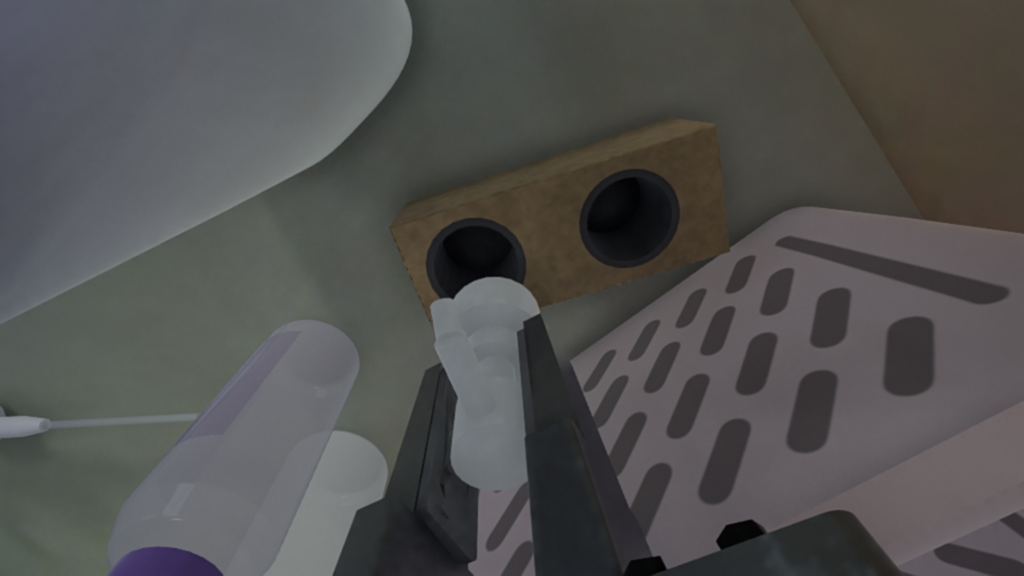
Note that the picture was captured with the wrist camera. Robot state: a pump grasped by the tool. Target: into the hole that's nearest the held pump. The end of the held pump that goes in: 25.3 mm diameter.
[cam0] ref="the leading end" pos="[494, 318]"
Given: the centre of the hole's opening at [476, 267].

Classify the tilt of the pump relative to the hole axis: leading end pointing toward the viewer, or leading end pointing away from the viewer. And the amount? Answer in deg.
1 degree away
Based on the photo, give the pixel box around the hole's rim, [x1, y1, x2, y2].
[433, 225, 518, 306]
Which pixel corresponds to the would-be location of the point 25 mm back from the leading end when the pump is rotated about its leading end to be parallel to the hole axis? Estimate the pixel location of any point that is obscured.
[496, 369]
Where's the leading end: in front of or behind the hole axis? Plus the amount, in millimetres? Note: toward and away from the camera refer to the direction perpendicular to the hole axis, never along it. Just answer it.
6.0 mm behind
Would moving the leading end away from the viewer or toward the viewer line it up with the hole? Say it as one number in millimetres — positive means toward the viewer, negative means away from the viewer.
6.0
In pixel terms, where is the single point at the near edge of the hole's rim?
[476, 225]
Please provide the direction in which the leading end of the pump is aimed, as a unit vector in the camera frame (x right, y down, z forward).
[-0.03, -0.39, 0.92]
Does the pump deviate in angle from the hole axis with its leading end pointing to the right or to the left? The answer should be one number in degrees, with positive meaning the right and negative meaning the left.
1
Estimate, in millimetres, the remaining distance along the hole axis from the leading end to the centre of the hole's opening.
23.2 mm
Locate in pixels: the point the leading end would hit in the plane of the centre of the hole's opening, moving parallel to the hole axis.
[493, 284]
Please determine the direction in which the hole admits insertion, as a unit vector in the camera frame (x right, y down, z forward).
[-0.06, -0.40, 0.92]
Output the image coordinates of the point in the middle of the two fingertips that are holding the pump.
[498, 369]
